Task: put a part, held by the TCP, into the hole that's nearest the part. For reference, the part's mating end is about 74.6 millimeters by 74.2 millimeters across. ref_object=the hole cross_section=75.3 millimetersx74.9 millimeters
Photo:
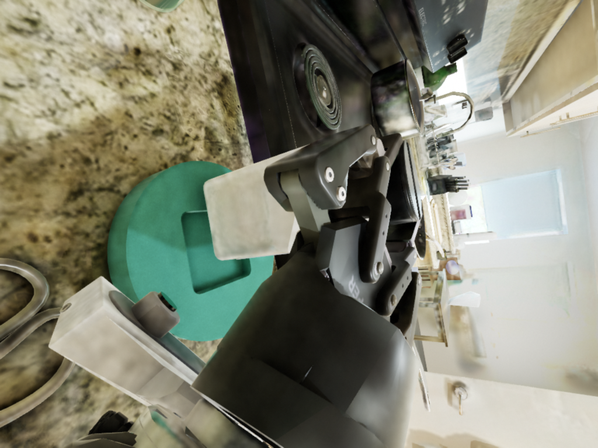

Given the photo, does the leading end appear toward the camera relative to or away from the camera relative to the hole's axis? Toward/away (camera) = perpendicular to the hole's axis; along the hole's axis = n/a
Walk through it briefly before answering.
Leading end at (236, 218), hole at (220, 247)
Gap along the axis ≈ 12.6 mm
Pushed straight in, it lands at (227, 220)
Its miss has a component of 11.6 px away from the camera
Scale that way ≈ 0.76 px/mm
Offset = 11.6 / 0.76 = 15.3 mm
Final answer: Away
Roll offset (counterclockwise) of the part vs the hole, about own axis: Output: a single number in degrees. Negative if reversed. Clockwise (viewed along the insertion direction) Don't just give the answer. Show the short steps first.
Across its leading end, its midline runs from (230, 183) to (242, 254)
Matched to the hole, that would run from (230, 183) to (243, 254)
So it's rolled about 1° clockwise
Final answer: -1
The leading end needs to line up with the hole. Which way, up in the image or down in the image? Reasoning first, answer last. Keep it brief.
Leading end at (236, 218), hole at (220, 247)
Gap along the axis ≈ 12.6 mm
Pushed straight in, it lands at (227, 220)
Its miss has a component of 24.8 px up in the image
Scale that way ≈ 0.99 px/mm
Offset = 24.8 / 0.99 = 25.1 mm
Final answer: Down
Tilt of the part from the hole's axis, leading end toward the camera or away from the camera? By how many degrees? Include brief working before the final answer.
Leading end at (236, 218)
50 mm back along its center line: (276, 210)
If it were straight, that would be at (275, 211)
The difference has a component of 0.3 px away from the camera
At about 0.66 px/mm, that's 0.3 / 0.66 = 0.5 mm
Its back end leans asin(0.5 / 50) = 1° that way, so its leading end points toward the camera
Final answer: Toward, 1°
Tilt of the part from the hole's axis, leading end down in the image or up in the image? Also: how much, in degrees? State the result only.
Down, 1°
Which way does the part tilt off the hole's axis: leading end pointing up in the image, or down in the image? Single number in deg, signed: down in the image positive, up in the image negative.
1
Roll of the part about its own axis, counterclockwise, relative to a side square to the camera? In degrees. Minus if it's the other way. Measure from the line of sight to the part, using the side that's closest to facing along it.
-5
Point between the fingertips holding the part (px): (399, 175)
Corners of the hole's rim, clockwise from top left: (179, 211), (240, 207), (252, 274), (194, 297)
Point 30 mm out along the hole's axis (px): (242, 244)
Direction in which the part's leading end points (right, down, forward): [-0.84, 0.15, 0.52]
